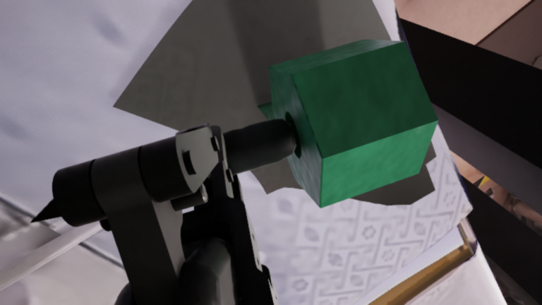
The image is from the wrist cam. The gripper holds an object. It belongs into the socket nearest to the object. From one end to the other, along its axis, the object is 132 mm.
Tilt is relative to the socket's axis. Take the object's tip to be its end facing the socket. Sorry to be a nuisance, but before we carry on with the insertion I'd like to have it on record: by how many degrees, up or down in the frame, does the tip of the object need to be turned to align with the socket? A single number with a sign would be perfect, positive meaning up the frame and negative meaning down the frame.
+2°

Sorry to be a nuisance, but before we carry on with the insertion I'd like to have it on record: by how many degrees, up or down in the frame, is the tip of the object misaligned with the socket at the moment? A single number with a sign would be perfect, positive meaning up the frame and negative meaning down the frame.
-2°

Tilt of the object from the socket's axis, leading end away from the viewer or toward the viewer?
Toward

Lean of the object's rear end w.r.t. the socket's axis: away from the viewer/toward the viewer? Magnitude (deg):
7° away

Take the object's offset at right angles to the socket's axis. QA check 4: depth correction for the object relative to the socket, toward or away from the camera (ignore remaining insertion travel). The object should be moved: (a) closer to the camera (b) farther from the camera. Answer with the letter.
b

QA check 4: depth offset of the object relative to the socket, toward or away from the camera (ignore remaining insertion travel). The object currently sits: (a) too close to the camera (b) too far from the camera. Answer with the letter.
a

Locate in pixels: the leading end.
[293, 135]

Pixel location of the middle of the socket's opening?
[293, 135]

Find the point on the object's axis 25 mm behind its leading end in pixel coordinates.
[243, 149]

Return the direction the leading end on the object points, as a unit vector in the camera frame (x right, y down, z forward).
[0.96, -0.27, 0.05]

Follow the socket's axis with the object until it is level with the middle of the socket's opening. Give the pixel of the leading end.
[296, 134]
